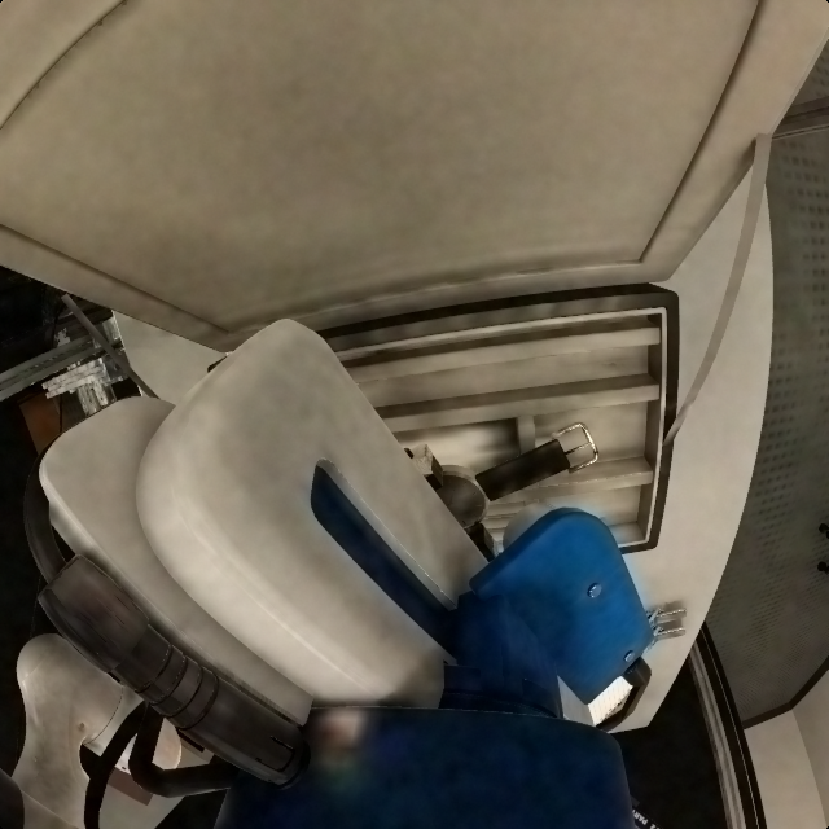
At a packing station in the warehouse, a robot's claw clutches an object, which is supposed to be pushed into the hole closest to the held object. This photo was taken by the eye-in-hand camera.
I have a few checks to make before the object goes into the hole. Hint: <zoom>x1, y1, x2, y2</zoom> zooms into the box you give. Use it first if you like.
<zoom>320, 340, 600, 620</zoom>
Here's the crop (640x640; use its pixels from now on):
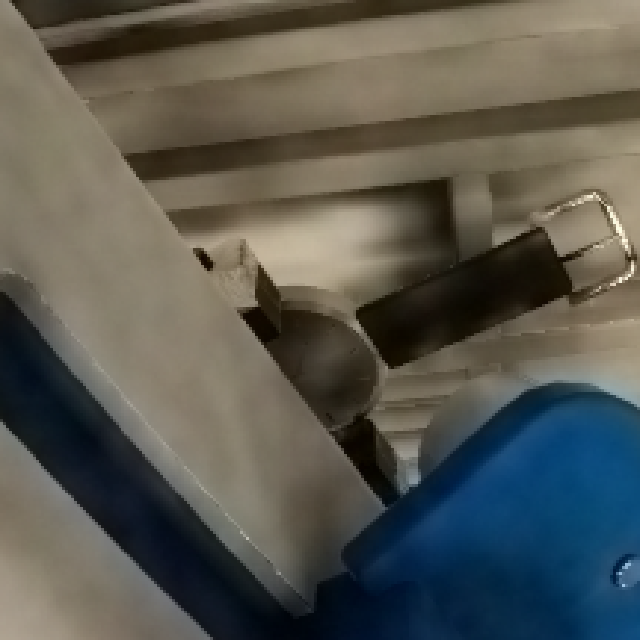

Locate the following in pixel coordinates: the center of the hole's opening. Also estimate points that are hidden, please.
(312, 280)

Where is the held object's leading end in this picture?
(302, 351)

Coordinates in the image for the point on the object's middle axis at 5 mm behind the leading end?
(299, 365)

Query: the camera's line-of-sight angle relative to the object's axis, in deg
37.5

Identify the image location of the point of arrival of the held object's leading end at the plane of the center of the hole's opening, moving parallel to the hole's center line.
(312, 272)

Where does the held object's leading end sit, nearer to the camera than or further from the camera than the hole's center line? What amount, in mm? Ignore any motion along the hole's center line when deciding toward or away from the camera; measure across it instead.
2.2 mm nearer

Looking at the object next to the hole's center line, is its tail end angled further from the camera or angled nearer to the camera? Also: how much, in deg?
1.1 degrees further

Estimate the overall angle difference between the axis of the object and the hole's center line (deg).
2.5
